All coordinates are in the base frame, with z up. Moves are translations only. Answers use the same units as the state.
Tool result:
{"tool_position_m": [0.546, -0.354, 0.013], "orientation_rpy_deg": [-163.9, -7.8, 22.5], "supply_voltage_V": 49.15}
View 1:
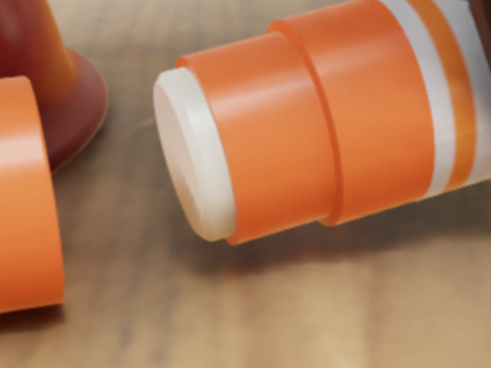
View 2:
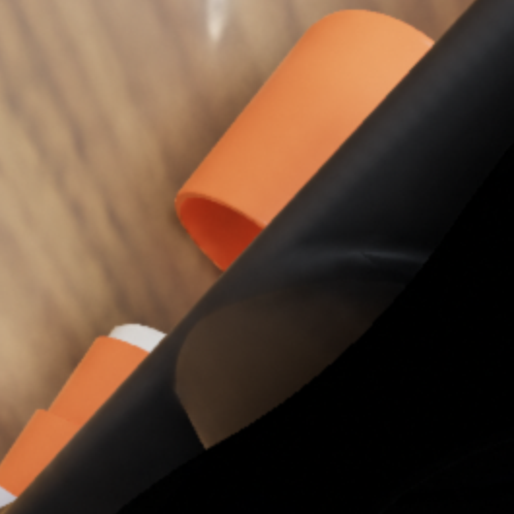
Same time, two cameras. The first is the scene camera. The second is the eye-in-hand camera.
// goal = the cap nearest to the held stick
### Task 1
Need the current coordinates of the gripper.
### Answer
[0.546, -0.354, 0.013]

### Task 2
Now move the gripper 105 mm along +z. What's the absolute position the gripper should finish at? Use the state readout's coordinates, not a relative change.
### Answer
[0.546, -0.354, 0.118]

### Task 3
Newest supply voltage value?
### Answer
49.15 V
